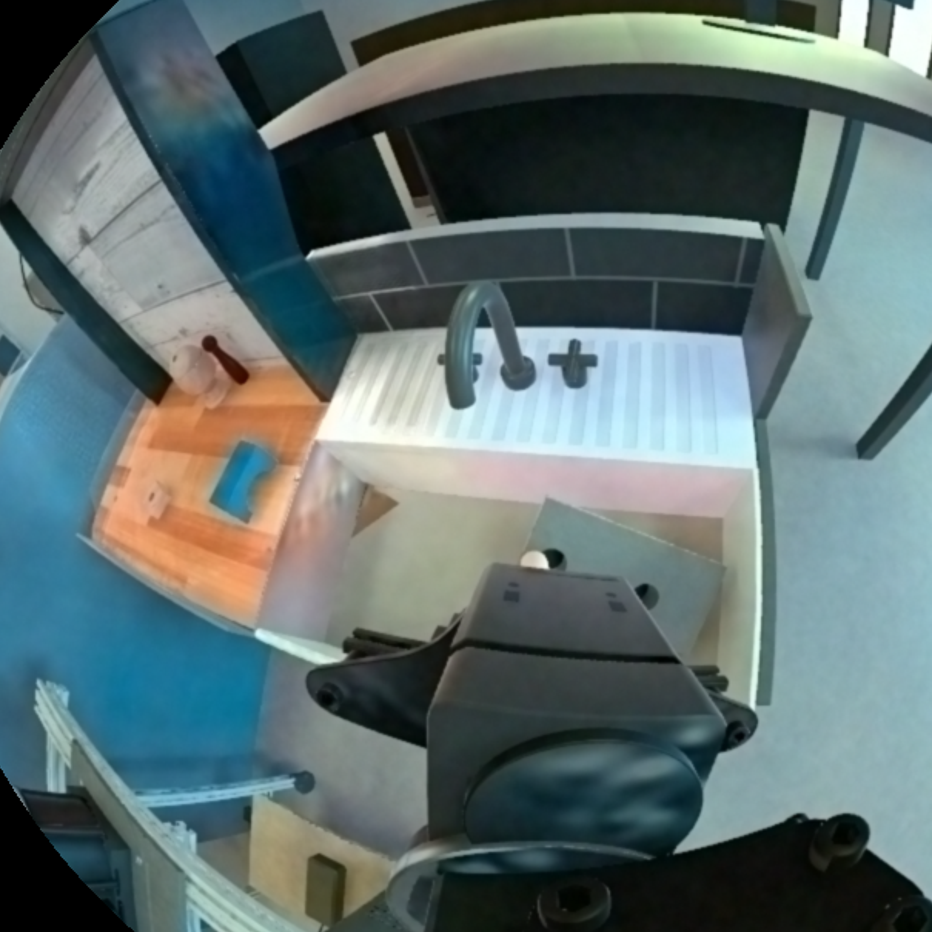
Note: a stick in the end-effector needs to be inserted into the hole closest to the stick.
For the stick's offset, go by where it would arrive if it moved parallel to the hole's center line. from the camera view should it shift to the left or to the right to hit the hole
to the right
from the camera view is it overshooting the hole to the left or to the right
to the left
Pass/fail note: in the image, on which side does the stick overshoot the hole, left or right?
Left
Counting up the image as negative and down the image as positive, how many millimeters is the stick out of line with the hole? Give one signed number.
-3.4 mm
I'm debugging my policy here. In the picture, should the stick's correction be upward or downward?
Downward
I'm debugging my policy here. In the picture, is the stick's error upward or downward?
Upward
